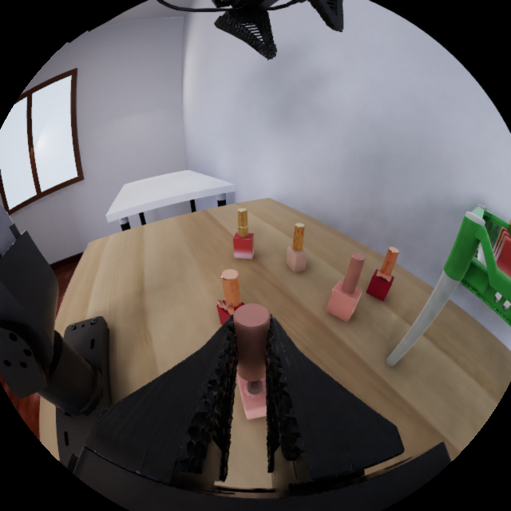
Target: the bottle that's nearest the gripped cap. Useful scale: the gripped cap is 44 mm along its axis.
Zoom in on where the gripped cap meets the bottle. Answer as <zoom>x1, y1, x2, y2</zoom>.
<zoom>200, 300, 300, 400</zoom>
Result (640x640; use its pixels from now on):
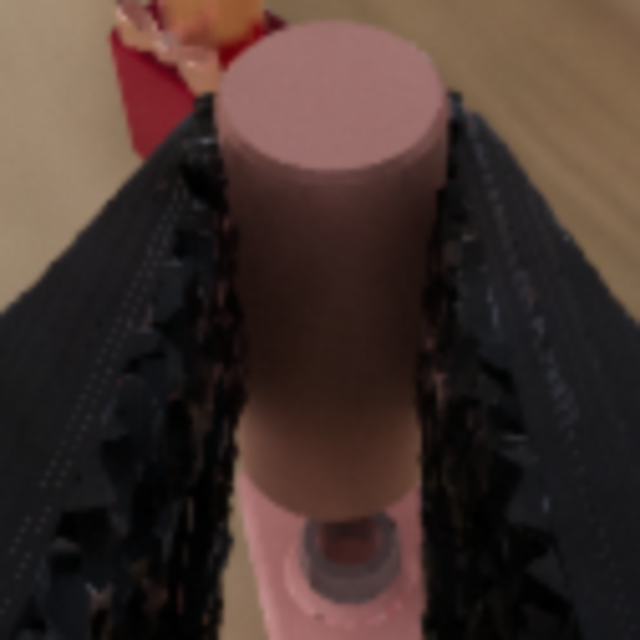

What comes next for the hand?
Tilt the gripped cap's top 6° closer to the camera, pivoting on its lower end. Then guide it straight on.

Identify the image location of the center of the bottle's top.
(348, 537)

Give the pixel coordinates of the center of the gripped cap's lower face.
(334, 438)

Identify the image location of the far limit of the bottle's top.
(346, 495)

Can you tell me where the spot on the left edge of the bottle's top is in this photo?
(300, 540)

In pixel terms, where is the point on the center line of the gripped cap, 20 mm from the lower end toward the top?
(333, 310)

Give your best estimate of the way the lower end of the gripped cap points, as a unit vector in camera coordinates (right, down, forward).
[-0.01, 0.90, 0.44]

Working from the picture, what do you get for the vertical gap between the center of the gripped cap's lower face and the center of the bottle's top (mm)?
27.6

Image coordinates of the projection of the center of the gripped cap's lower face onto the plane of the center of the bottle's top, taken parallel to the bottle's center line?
(342, 540)

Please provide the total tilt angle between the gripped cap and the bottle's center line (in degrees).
6
